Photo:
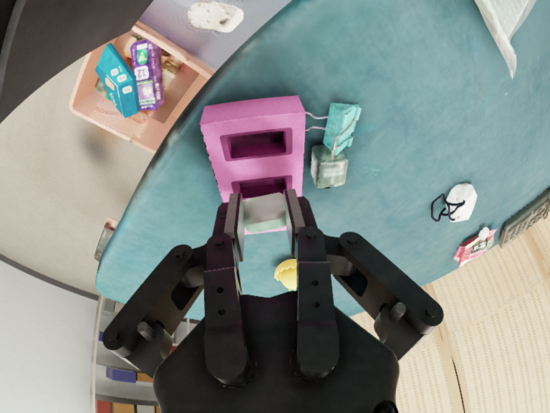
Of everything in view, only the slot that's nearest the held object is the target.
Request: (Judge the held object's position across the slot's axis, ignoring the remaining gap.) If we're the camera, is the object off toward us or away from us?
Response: away from us
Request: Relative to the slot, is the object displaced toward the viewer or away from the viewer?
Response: Away from the viewer
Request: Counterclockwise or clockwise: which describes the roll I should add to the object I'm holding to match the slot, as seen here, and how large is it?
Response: Clockwise, 7.7°.
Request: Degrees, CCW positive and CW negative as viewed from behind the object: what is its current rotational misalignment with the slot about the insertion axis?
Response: 7.7°
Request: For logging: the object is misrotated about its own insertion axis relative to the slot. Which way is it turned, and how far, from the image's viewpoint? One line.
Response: counterclockwise 7.7 degrees
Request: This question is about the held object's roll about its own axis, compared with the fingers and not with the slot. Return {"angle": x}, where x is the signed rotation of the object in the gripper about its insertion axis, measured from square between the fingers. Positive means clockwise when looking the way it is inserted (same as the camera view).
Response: {"angle": -9.2}
